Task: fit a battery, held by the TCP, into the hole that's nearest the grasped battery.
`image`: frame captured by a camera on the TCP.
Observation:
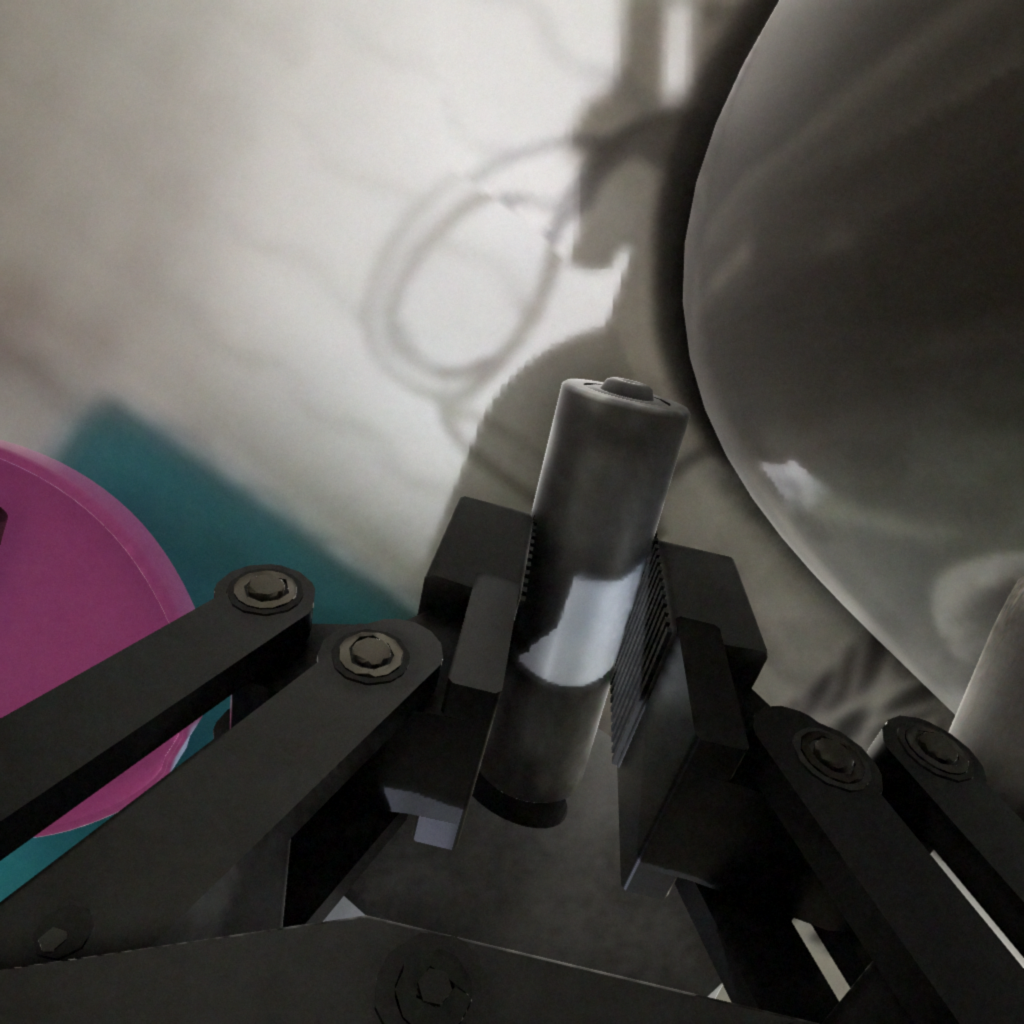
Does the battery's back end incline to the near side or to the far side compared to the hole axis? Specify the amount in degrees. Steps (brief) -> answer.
If it were straight, the battery would be seen about 62° from end-on
It's seen about 53° from end-on
Its back end leans 62 - 53 = 9° to the near side, so its leading end points to the far side
So: 9° to the near side
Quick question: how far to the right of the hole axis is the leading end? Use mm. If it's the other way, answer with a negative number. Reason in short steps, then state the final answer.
Leading end at (527,766), hole at (513,786)
Gap along the axis ≈ 3.1 mm
Pushed straight in, it lands at (517,787)
Its miss has a component of 4.6 px right
Scale that way ≈ 8.22 px/mm
Offset = 4.6 / 8.22 = 0.6 mm
So: 0.6
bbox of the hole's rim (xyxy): [458, 749, 567, 828]
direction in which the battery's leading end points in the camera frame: [-0.21, 0.93, 0.30]
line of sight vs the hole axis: 61°
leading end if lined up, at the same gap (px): (523,765)
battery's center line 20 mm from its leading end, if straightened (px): (593,623)
